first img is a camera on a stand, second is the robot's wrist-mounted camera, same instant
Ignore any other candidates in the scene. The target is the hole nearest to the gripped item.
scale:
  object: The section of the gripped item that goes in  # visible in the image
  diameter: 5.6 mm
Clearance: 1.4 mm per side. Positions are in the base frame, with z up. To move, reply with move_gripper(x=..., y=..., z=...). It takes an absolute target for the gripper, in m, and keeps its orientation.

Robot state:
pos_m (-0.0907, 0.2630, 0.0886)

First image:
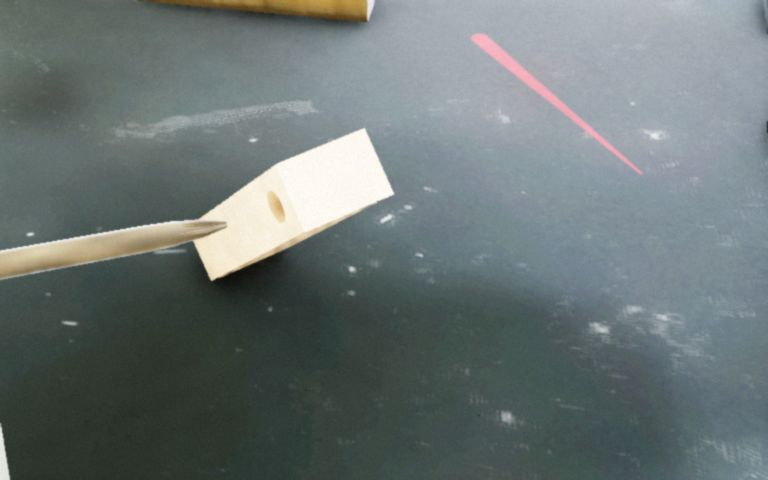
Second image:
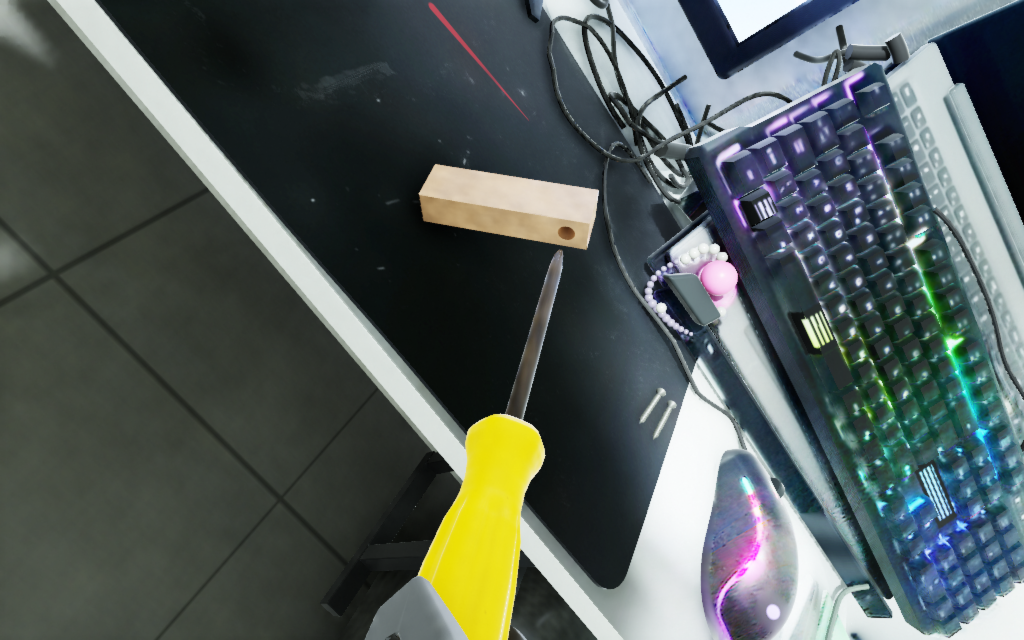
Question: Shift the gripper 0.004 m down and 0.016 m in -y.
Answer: move_gripper(x=-0.0907, y=0.2470, z=0.0846)
